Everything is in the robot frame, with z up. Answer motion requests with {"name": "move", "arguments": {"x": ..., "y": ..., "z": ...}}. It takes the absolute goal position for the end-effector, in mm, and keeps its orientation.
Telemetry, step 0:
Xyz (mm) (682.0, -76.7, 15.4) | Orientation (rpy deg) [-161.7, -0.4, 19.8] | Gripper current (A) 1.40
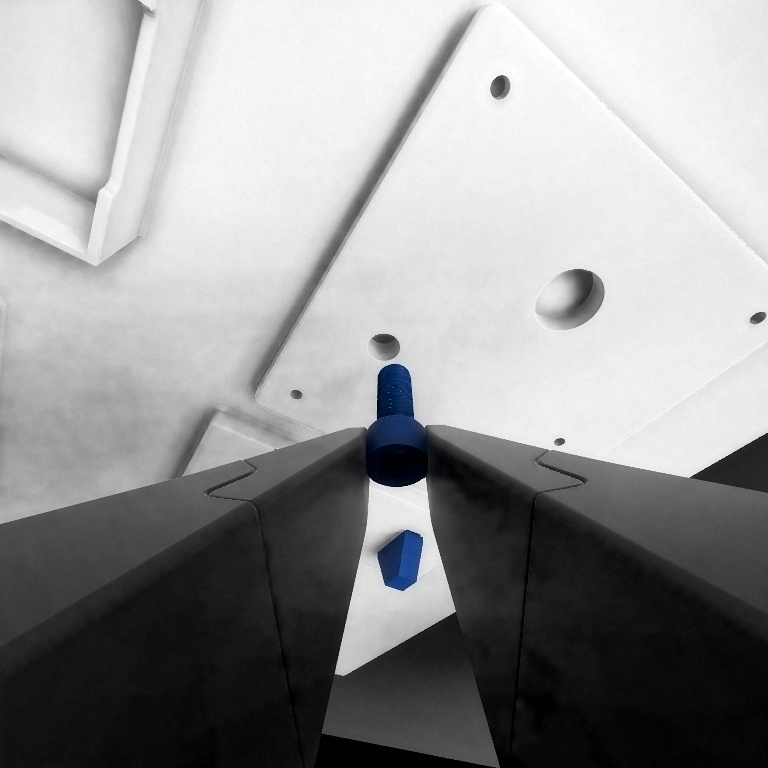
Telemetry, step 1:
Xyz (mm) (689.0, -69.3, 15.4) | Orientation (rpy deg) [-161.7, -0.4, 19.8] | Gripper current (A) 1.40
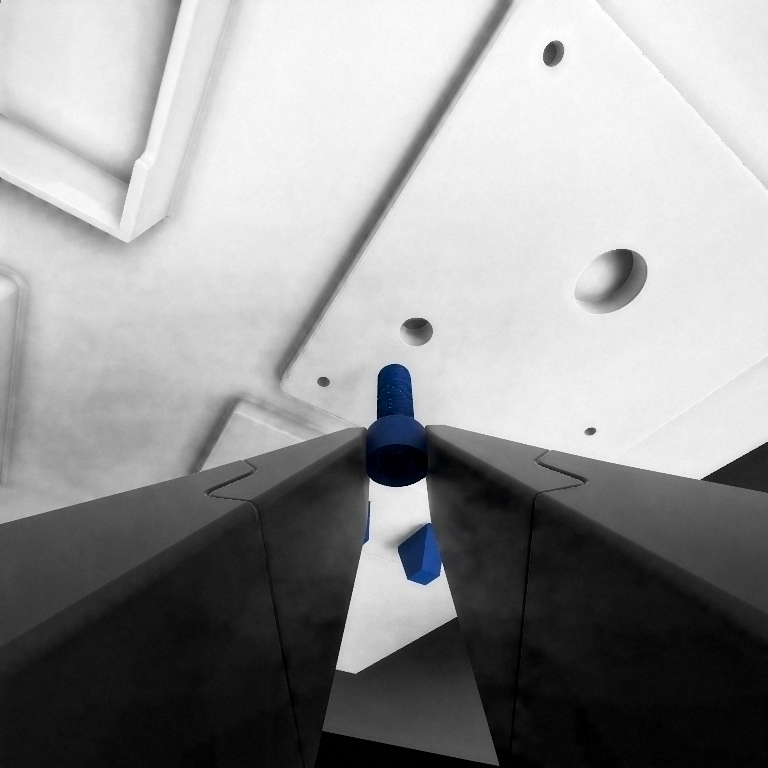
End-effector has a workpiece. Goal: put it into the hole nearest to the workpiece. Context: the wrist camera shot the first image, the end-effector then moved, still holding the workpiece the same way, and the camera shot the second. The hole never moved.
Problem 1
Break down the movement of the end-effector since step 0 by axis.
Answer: (7.0, 7.4, 0.0)
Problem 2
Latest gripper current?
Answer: 1.40 A
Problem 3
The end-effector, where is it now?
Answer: (689.0, -69.3, 15.4)
